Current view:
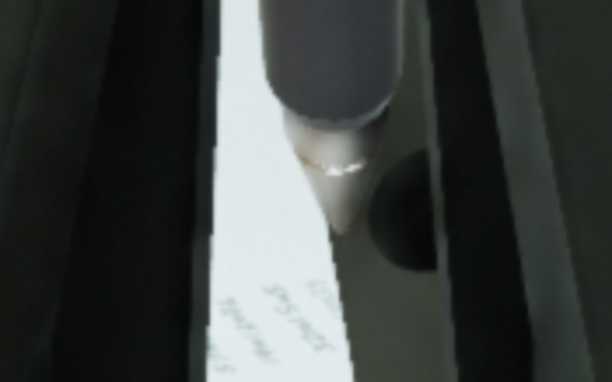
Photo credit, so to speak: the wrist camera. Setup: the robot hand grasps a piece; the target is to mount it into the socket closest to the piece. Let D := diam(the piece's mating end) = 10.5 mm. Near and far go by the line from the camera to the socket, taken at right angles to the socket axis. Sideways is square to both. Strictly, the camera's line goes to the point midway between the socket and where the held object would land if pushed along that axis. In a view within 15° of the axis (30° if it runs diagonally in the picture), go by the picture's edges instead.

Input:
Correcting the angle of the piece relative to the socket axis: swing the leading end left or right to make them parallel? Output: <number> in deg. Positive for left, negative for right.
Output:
-20

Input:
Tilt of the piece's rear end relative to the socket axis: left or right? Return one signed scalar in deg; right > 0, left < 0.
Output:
20

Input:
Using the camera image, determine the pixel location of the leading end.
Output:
(340, 230)

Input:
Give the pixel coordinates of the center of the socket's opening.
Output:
(431, 208)

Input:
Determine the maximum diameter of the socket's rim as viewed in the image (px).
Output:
137 px

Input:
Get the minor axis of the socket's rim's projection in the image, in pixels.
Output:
117 px

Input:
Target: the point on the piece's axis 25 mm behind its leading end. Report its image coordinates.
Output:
(332, 63)

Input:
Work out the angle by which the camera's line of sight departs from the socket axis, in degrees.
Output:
32°

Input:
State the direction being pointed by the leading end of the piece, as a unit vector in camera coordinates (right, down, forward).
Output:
[0.05, 0.56, 0.82]

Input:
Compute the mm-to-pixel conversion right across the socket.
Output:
11.6

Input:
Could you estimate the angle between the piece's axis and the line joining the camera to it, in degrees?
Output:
30°

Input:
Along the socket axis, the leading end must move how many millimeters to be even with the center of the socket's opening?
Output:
1 mm

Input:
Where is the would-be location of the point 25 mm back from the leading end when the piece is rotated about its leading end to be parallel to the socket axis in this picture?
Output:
(215, 101)

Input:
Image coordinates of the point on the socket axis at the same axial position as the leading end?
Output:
(425, 201)

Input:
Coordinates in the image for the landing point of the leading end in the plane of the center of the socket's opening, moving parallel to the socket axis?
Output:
(346, 236)
